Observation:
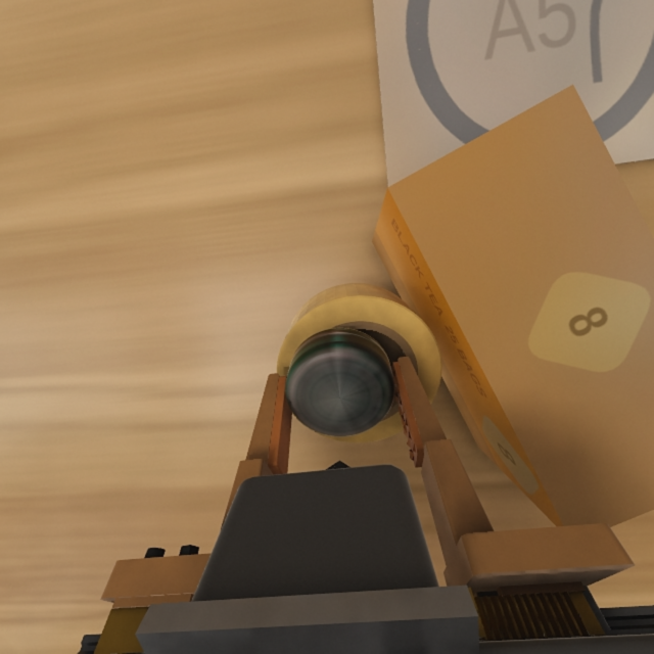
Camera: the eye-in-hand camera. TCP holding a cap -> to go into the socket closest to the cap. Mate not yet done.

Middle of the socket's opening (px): [358, 376]
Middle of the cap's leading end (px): [339, 373]
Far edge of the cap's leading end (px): [345, 412]
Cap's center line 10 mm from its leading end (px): [340, 387]
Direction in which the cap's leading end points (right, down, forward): [0.02, -0.40, 0.92]
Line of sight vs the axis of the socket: 29°
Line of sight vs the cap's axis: 33°
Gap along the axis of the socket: 4.9 mm
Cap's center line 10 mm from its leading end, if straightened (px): [340, 385]
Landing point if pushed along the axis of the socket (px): [339, 367]
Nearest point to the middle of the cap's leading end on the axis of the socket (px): [359, 382]
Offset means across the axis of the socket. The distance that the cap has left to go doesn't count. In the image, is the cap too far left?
Yes
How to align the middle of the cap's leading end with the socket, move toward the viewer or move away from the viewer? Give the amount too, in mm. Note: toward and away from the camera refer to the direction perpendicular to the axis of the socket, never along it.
5.5 mm away
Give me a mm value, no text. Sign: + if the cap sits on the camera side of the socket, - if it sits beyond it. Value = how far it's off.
5.5
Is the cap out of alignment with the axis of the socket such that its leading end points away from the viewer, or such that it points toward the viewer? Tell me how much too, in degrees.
4° toward
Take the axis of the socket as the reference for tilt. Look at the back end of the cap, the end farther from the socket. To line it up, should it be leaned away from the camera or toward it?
Toward it
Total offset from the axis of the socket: 9.5 mm
